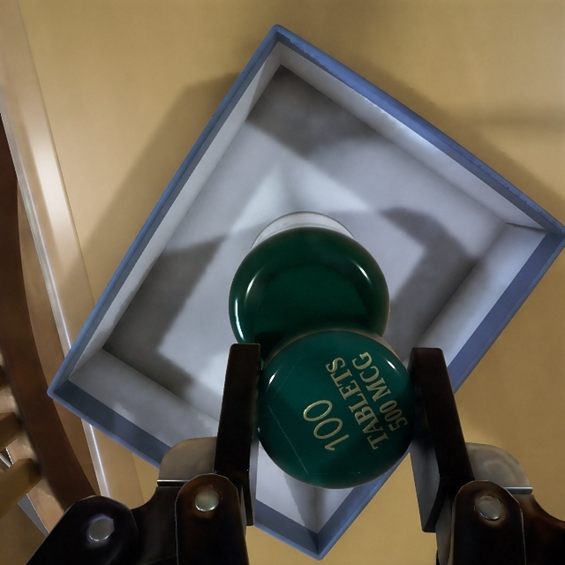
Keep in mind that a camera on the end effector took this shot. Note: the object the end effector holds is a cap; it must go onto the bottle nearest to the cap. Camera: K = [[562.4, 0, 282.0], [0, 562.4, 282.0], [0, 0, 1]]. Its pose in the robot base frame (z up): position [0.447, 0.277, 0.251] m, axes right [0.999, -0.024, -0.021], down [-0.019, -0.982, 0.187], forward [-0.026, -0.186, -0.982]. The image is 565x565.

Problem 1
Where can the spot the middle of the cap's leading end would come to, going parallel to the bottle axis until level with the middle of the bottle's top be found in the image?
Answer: (331, 388)
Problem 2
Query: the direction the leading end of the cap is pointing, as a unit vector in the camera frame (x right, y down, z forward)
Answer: [0.04, -0.12, 0.99]
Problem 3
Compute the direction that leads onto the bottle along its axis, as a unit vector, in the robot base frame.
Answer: [0.00, 0.00, -1.00]
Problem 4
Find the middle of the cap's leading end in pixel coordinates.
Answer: (331, 390)
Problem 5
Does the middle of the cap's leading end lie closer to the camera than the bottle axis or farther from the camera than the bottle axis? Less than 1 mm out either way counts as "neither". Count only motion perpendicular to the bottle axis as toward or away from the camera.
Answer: farther
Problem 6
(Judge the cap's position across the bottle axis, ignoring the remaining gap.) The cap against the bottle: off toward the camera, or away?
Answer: away
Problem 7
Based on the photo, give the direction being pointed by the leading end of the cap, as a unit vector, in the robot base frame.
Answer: [0.01, -0.06, -1.00]
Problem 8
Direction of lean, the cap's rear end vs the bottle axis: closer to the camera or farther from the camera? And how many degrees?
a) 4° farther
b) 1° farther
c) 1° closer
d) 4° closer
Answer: d
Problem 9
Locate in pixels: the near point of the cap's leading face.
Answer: (321, 319)
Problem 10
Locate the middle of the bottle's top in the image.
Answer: (311, 330)
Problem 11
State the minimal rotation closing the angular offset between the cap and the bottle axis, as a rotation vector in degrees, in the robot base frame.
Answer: [4, 1, 0]
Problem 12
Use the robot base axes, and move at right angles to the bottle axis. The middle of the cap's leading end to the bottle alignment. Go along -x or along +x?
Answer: -x
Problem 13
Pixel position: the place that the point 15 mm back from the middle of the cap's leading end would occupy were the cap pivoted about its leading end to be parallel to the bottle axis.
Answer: (335, 413)
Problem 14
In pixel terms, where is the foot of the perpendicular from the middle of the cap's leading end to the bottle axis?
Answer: (311, 331)
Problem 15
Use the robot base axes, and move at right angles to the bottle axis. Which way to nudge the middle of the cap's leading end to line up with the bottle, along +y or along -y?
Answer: +y
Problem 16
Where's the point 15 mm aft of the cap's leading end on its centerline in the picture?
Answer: (334, 409)
